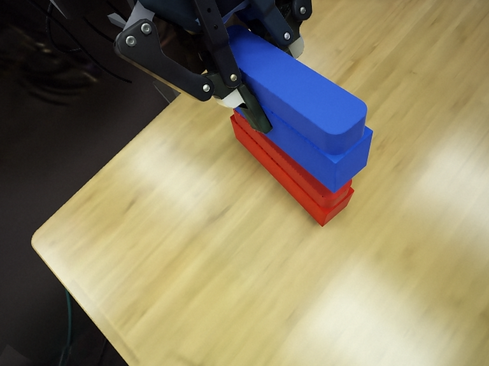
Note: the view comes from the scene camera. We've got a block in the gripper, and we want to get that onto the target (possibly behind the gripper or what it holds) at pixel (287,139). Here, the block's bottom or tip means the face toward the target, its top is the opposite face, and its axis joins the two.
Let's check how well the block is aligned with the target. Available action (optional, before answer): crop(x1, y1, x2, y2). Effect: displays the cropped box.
crop(180, 0, 430, 250)
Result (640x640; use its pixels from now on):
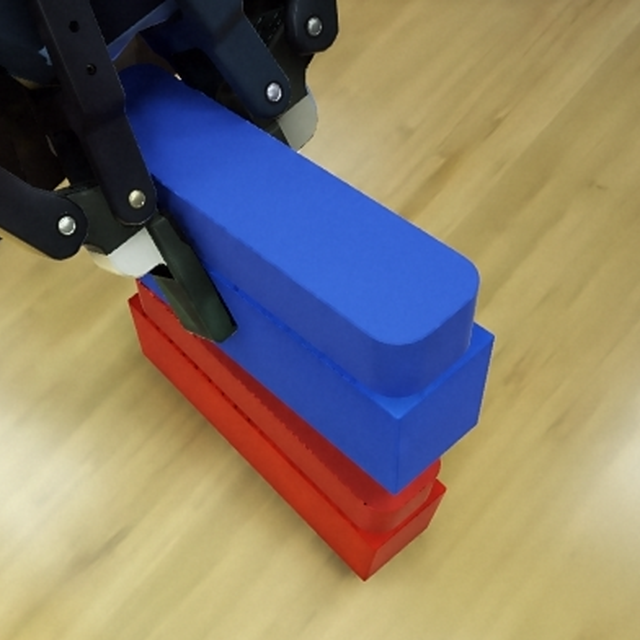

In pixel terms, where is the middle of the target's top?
(275, 357)

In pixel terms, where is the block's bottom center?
(274, 330)

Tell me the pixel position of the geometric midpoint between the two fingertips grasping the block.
(262, 285)

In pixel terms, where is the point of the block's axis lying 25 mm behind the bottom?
(265, 274)

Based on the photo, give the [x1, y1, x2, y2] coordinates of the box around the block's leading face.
[111, 203, 479, 496]

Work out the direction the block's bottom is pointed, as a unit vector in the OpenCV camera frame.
[0.21, 0.48, 0.85]

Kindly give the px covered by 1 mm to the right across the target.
3.2

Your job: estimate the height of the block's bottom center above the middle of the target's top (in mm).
16.1

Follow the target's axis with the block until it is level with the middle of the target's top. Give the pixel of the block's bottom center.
(274, 357)

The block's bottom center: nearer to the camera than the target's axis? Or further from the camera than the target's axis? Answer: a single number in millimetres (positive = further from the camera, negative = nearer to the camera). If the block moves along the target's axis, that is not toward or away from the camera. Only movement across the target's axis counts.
-0.1

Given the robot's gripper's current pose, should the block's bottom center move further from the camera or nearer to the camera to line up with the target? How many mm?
0.1 mm further

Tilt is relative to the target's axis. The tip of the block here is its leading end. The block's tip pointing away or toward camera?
toward

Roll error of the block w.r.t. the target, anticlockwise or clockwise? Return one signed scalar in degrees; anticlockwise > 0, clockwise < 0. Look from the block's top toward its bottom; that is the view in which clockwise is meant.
+1
